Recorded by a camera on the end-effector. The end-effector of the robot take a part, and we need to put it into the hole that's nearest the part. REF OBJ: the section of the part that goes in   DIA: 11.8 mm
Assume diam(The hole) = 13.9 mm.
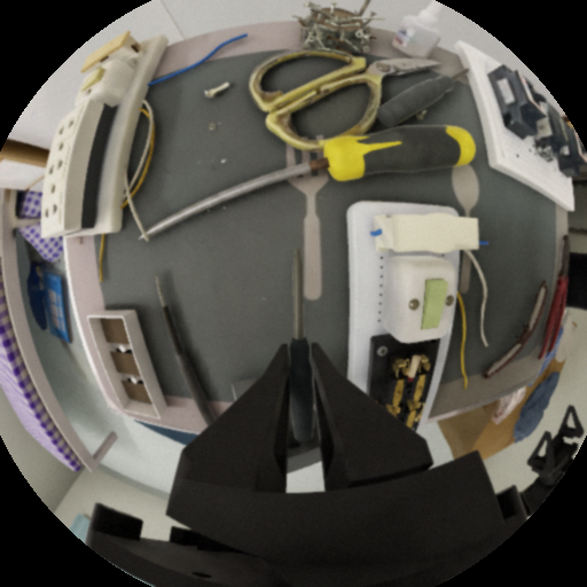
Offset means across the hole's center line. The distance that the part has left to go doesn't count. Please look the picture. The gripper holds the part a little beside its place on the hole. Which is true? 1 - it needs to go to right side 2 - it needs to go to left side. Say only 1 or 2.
2
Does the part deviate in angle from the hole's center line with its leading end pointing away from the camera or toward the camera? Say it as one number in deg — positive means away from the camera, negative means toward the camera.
-9
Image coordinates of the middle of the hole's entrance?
[292, 439]
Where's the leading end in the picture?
[303, 438]
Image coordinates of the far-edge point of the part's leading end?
[303, 433]
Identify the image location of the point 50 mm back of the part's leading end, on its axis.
[301, 364]
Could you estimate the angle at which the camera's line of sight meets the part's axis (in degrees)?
47°
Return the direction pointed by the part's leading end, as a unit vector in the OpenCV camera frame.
[0.05, 0.99, 0.10]
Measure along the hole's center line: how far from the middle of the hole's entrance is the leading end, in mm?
0.8 mm
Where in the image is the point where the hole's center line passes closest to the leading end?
[292, 438]
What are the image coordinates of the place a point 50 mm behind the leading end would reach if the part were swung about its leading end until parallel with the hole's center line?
[301, 372]
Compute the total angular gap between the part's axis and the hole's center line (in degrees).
9°
